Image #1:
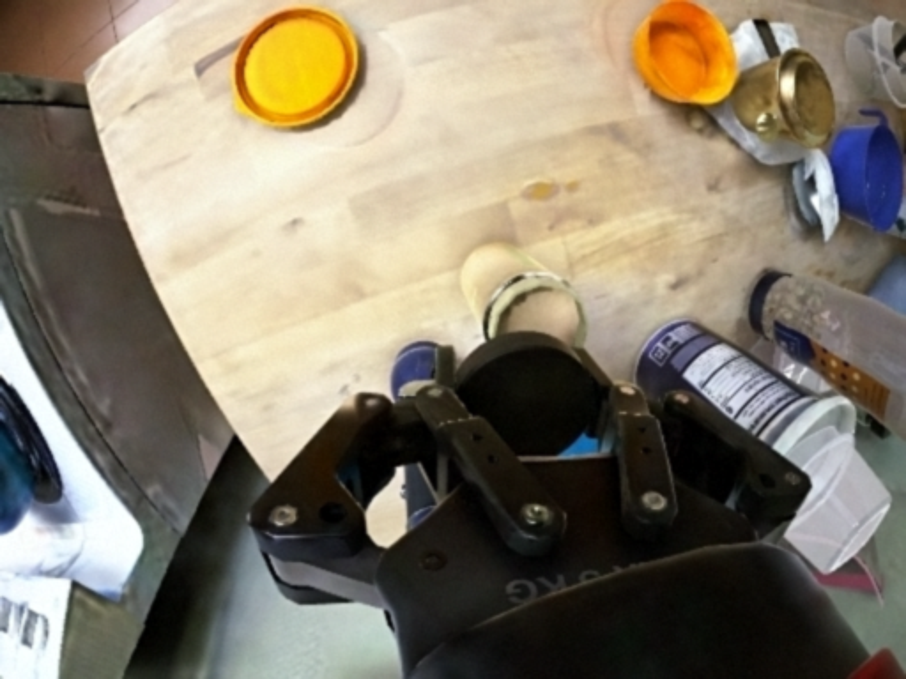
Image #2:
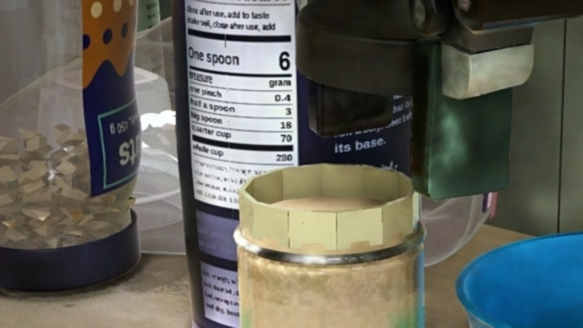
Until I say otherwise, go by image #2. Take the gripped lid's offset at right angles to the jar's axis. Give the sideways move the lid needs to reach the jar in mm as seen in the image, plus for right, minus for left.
-17.8 mm
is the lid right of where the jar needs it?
yes
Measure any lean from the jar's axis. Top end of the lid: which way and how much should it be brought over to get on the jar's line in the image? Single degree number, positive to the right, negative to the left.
-3°
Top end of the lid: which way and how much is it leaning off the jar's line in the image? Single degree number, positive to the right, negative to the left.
3°
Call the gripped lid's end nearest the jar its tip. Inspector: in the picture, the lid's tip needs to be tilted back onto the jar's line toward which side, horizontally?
Right
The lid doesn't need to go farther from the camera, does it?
Yes, it does.
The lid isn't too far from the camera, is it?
No, it isn't.
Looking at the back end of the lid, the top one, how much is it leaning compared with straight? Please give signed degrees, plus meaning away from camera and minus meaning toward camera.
-3°
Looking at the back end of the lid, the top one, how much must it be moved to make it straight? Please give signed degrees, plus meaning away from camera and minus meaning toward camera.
+3°
